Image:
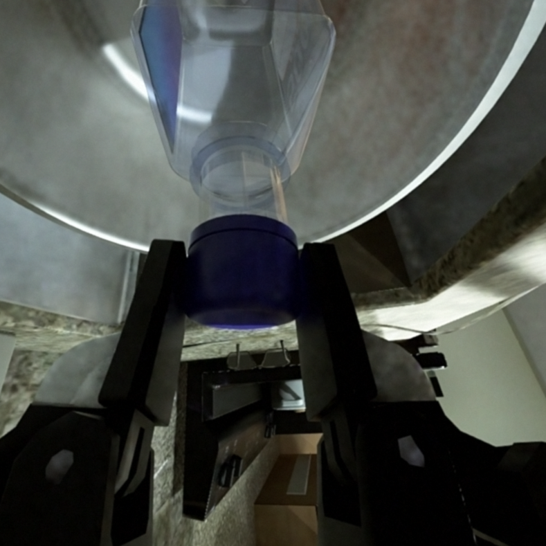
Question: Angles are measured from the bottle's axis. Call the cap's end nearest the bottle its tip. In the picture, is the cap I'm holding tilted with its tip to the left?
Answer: No
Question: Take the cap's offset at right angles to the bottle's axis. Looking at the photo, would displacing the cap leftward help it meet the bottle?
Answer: No
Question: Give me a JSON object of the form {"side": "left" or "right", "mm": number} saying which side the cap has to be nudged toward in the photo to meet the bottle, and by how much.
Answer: {"side": "right", "mm": 1}
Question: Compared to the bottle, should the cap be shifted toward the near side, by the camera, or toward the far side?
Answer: Toward the near side, 3 mm.
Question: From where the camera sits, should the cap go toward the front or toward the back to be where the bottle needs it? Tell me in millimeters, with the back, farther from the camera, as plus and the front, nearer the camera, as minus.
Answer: -3 mm
